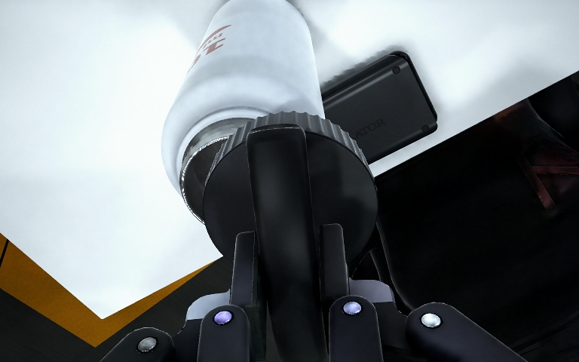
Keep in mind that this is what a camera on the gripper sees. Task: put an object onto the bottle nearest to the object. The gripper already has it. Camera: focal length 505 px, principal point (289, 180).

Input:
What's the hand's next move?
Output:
Tilt the object's tail end 4° away from the camera, pivoting on its leading end. Move the object 22 mm left and 16 mm away from the camera. Then push it straight on.

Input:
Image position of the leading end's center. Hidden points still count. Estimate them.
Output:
(289, 186)

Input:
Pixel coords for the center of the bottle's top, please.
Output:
(241, 189)

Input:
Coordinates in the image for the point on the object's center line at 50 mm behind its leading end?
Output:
(291, 254)

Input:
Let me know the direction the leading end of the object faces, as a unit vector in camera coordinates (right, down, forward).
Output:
[-0.01, -0.46, 0.89]
